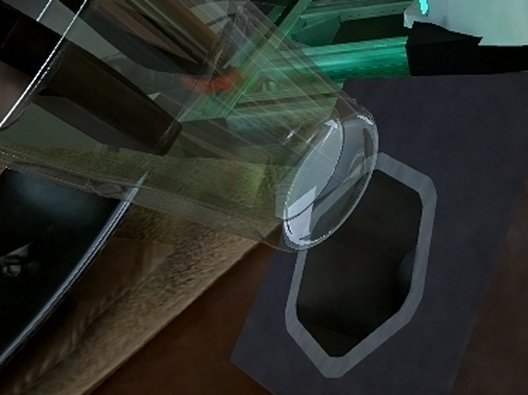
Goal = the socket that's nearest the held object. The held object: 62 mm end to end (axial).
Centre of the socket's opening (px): (355, 258)
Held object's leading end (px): (327, 180)
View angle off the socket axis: 55°
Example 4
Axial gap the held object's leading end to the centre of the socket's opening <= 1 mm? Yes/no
No
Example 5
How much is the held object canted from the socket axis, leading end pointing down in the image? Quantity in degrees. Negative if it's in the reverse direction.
5
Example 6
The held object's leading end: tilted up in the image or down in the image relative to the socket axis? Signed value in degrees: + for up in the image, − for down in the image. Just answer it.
-5
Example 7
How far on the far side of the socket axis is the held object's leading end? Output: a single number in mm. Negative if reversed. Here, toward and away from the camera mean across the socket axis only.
-0.7
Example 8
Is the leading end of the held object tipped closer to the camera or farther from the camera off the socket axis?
Closer
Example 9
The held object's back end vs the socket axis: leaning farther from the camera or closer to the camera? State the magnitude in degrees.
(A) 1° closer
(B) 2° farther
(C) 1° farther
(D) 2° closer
B
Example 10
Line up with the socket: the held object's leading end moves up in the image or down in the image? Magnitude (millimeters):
Down, 13.7 mm
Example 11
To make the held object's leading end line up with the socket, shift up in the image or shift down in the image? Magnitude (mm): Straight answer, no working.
Down, 13.7 mm
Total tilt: 5°
